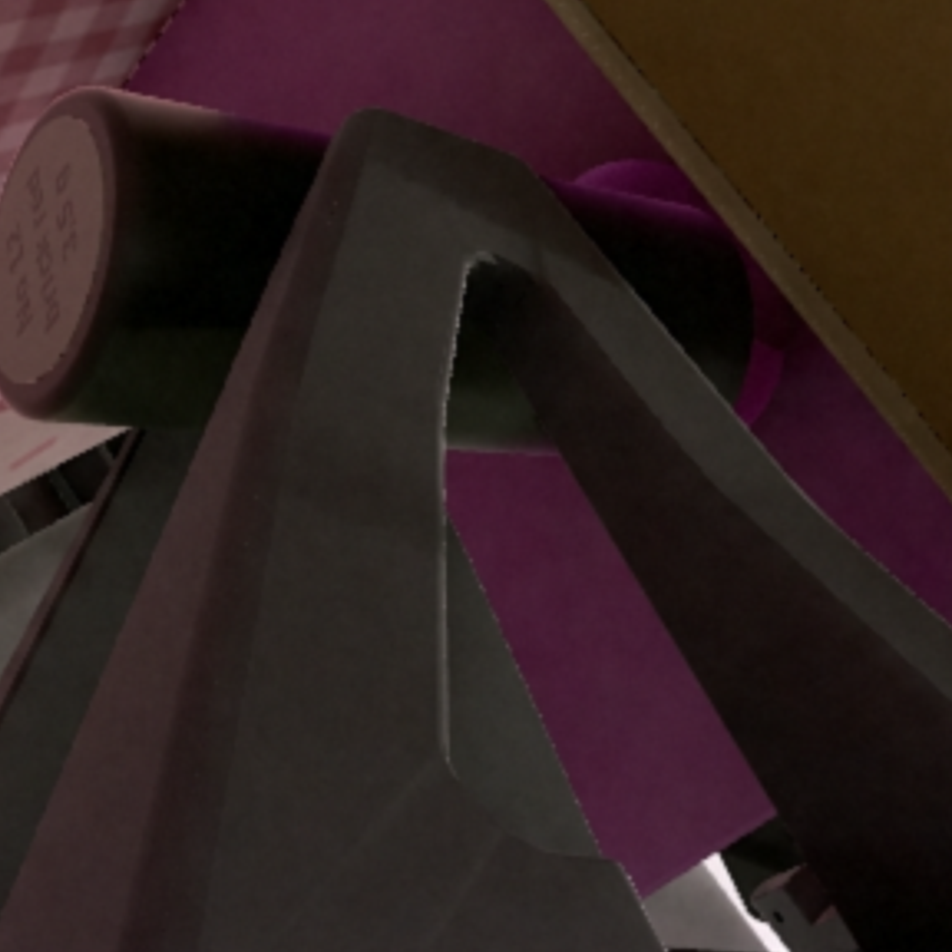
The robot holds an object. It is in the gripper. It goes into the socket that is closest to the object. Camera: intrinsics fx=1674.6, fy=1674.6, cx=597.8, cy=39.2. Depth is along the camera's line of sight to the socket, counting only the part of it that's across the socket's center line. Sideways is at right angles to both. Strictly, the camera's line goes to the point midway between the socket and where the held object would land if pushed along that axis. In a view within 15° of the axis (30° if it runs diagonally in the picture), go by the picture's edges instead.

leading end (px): (660, 331)
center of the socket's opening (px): (651, 307)
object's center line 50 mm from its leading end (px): (92, 254)
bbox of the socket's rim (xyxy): [530, 160, 785, 452]
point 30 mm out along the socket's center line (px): (432, 419)
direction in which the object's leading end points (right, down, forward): [0.75, 0.21, 0.63]
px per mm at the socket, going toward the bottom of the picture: 11.7
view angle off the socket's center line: 36 degrees
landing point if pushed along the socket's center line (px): (693, 313)
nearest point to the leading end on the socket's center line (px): (618, 324)
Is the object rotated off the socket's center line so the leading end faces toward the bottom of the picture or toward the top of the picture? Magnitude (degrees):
down, 25 degrees
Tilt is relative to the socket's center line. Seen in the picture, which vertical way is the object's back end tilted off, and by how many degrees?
Up, 25°
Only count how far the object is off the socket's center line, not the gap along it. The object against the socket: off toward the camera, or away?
toward the camera
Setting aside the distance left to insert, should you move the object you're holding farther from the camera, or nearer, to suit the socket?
Farther
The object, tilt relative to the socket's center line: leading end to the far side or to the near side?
near side
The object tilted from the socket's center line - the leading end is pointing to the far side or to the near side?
near side
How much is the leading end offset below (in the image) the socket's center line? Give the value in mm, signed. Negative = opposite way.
2
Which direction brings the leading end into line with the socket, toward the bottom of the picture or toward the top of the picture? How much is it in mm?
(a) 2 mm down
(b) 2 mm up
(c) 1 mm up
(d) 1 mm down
b
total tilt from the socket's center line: 26 degrees
